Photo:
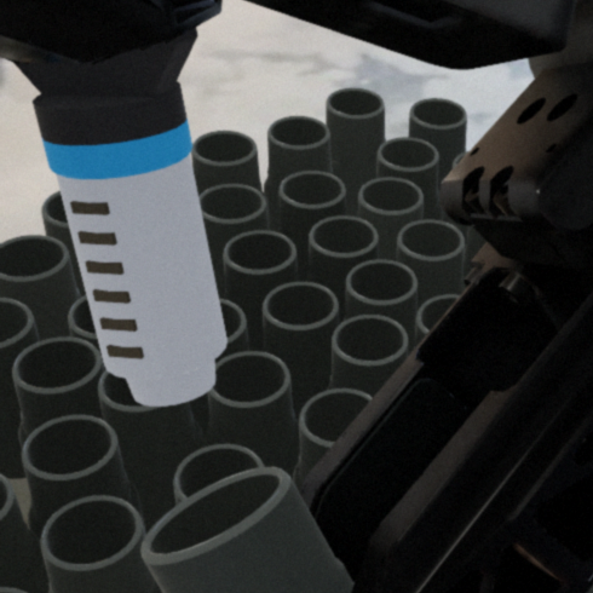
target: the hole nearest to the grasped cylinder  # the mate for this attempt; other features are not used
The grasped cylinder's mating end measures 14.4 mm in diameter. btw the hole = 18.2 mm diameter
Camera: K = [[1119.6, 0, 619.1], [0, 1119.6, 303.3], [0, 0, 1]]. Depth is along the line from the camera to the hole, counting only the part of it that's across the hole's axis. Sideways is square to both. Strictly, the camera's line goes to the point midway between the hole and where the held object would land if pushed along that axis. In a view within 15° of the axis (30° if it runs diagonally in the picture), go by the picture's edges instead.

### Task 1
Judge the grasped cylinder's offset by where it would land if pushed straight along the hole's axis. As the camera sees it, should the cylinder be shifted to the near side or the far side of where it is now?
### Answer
the far side

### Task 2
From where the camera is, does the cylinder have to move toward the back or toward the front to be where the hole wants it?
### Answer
back

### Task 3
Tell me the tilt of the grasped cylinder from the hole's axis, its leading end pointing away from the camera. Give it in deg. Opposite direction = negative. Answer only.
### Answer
12.8

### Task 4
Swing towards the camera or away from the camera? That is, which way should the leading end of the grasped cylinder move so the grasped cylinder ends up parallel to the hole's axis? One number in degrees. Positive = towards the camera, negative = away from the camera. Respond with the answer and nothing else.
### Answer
12.8

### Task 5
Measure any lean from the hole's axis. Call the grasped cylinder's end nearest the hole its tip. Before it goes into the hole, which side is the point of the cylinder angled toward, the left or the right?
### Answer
It's angled toward the left.

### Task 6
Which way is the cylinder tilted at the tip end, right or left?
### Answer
Left
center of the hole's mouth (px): (214, 509)
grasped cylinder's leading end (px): (174, 387)
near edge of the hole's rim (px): (226, 531)
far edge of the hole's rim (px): (203, 490)
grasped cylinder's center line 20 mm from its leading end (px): (141, 240)
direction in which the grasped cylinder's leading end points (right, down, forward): [0.04, 0.91, 0.41]
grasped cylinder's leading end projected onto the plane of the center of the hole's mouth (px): (241, 502)
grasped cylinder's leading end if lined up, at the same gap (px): (147, 395)
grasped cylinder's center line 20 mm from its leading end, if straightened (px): (93, 247)
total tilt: 19.2°
